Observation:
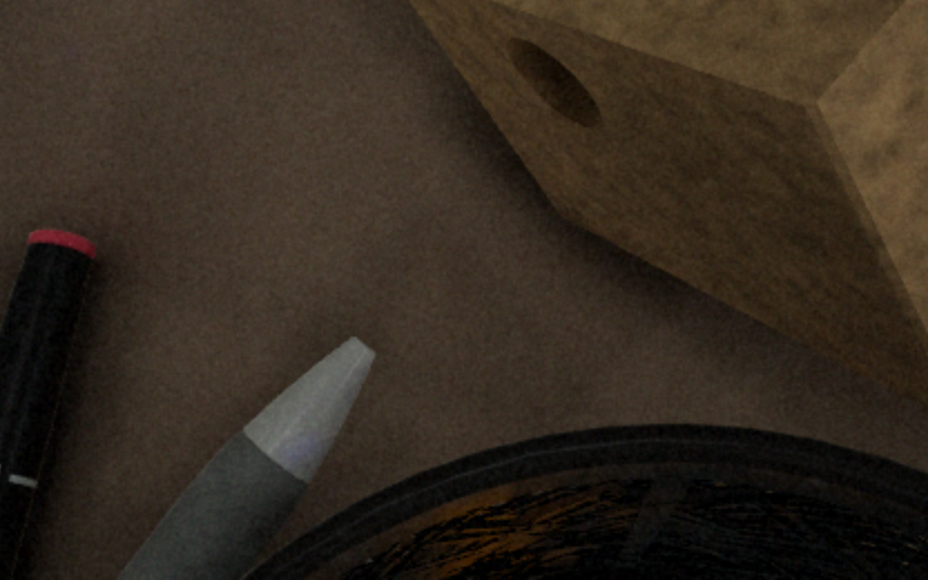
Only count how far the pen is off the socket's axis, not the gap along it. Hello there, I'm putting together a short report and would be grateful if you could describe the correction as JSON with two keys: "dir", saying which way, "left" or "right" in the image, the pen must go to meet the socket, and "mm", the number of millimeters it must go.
{"dir": "left", "mm": 4.7}
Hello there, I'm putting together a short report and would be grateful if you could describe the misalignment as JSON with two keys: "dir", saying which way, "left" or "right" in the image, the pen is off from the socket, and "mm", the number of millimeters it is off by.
{"dir": "right", "mm": 4.7}
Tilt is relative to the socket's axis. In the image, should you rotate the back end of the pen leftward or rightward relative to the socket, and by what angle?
Leftward, 4°
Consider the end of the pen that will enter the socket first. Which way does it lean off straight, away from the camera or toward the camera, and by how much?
Toward the camera, 4°
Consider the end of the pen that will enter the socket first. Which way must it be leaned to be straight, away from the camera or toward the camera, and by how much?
Away from the camera, 4°
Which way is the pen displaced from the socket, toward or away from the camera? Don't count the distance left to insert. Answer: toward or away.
away
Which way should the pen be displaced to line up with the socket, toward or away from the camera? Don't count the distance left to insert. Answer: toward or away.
toward
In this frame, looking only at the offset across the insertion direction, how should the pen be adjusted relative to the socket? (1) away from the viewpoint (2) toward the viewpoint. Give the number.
2
